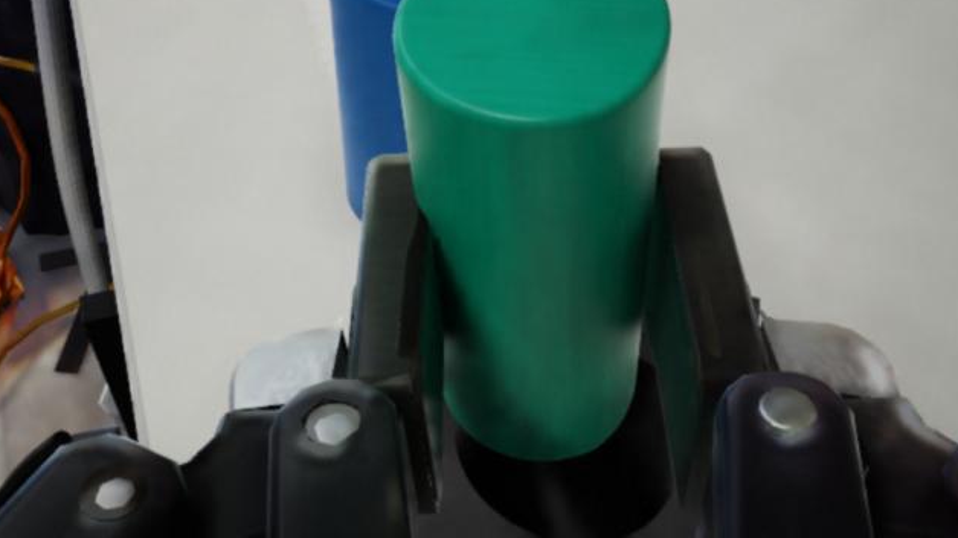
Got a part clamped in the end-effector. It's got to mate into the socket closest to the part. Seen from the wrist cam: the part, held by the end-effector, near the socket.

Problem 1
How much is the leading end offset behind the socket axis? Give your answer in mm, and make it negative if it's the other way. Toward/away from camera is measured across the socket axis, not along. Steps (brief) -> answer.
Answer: Leading end at [540, 375], socket at [572, 432]
Gap along the axis ≈ 6.0 mm
Pushed straight in, it lands at [537, 398]
Its miss has a component of 27.9 px away from the viewer
Scale that way ≈ 6.05 px/mm
Offset = 27.9 / 6.05 = 4.6 mm
So: 4.6

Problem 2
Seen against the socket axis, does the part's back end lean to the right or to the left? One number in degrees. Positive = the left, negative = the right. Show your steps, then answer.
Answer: Leading end at [540, 375]
50 mm back along its center line: [535, 115]
If it were straight, that would be at [573, 117]
The difference has a component of 37.8 px to the left
At about 9.44 px/mm, that's 37.8 / 9.44 = 4.0 mm
Its back end leans asin(4.0 / 50) = 5° that way, so its leading end points to the right
So: 5
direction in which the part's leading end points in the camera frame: [0.05, 0.63, 0.78]
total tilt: 5°
